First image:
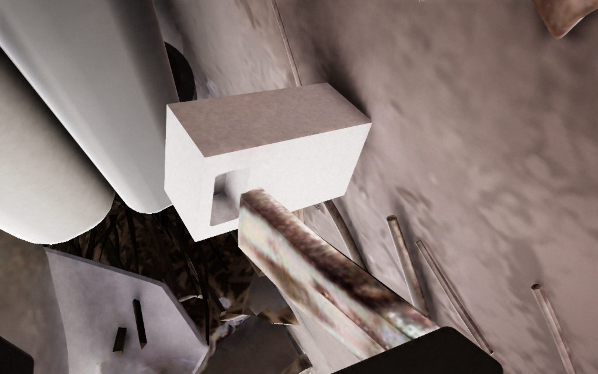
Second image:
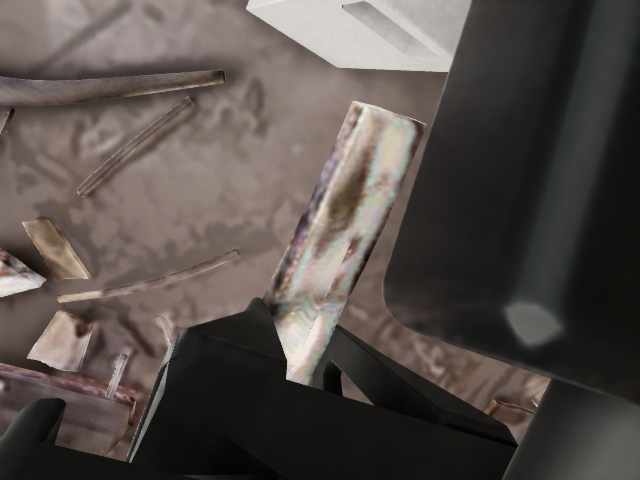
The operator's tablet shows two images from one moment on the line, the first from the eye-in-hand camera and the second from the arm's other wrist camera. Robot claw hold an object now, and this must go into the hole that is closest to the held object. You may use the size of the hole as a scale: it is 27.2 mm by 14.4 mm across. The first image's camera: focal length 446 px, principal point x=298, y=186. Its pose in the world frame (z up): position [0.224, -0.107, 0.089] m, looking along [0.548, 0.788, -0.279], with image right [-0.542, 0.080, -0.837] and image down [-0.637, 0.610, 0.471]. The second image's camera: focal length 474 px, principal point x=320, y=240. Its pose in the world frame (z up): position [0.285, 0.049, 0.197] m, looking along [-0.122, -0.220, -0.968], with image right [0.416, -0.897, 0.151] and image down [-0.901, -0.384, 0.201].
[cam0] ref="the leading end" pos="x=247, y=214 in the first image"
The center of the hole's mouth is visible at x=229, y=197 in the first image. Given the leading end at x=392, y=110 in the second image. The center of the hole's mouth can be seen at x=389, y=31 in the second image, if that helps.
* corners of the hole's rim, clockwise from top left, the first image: x=215, y=174, x=251, y=166, x=241, y=217, x=208, y=227
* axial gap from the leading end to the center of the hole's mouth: 17.8 mm
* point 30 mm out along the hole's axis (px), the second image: x=342, y=135
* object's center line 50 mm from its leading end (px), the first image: x=358, y=311
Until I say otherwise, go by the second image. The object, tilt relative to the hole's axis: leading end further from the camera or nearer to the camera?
nearer
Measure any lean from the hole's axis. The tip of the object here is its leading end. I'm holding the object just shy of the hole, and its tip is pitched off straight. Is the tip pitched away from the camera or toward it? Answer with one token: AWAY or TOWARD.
TOWARD
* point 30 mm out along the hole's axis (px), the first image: x=270, y=255
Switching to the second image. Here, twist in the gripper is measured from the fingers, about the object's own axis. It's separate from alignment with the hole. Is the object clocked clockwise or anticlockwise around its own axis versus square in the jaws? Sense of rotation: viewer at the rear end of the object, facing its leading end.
clockwise
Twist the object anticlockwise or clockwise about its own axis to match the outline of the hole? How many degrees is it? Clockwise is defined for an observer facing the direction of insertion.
anticlockwise, 1 degree
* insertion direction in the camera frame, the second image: [0.42, -0.90, -0.12]
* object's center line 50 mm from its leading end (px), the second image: x=324, y=264
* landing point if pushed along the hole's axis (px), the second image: x=421, y=49
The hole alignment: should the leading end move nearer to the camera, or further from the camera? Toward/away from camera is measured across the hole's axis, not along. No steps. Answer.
nearer
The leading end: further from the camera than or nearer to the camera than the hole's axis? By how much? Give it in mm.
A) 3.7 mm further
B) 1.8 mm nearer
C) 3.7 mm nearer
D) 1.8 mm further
D
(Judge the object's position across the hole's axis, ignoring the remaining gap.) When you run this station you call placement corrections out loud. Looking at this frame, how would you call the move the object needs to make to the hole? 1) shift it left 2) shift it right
1
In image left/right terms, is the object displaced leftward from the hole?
No
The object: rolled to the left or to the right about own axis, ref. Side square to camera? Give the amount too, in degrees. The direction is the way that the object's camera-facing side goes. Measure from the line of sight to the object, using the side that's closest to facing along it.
right, 35 degrees
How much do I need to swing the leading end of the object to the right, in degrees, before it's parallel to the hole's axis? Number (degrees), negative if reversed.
2
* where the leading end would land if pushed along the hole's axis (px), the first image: x=223, y=181
